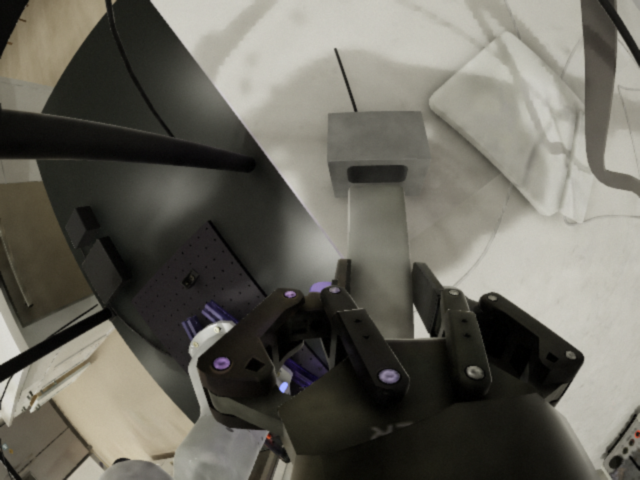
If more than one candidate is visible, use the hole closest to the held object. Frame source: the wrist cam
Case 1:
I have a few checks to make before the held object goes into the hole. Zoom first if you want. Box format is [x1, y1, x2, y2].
[240, 160, 470, 390]
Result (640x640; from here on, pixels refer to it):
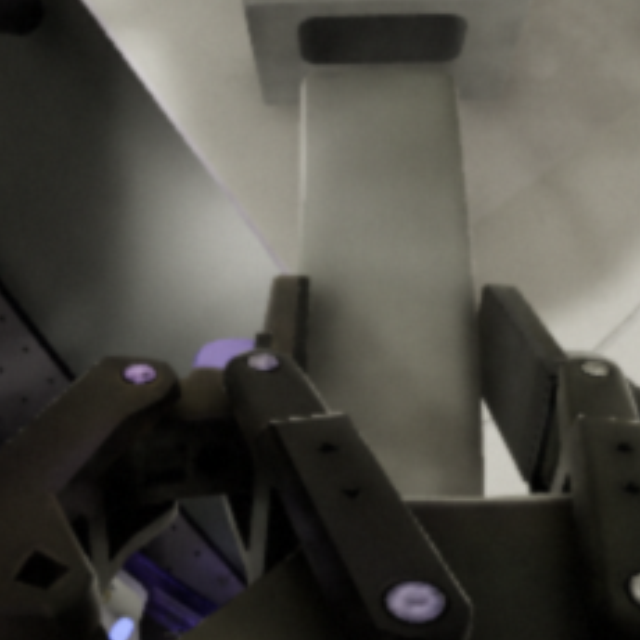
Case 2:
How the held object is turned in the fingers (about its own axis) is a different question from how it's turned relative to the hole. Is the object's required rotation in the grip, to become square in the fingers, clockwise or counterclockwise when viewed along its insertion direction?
Clockwise
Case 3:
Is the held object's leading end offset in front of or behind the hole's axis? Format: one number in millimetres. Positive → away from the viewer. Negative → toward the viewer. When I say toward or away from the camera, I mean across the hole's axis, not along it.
4.8
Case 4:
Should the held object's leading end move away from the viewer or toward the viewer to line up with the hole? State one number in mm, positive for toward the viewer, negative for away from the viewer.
4.8
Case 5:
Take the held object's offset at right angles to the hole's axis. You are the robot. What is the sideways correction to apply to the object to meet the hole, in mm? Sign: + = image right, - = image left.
+1.8 mm
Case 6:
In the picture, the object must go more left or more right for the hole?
More right
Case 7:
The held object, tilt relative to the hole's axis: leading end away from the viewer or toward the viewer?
Away
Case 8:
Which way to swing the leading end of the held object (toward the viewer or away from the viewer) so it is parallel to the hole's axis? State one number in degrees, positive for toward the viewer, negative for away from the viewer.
6
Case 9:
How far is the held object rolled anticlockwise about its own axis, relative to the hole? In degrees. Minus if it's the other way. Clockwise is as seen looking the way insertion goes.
0
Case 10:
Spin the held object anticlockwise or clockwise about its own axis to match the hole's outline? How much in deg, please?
0 deg
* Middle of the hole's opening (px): (382, 40)
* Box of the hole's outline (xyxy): [295, 13, 470, 65]
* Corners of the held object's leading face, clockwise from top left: (305, 66), (451, 64), (445, 102), (308, 104)
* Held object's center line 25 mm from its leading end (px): (382, 168)
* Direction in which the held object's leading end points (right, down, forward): [0.06, -0.90, 0.43]
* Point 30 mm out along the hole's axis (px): (388, 143)
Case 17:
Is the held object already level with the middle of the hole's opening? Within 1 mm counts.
No
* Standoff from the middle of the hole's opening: 10.6 mm
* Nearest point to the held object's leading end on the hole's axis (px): (384, 75)
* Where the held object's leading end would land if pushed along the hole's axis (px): (375, 50)
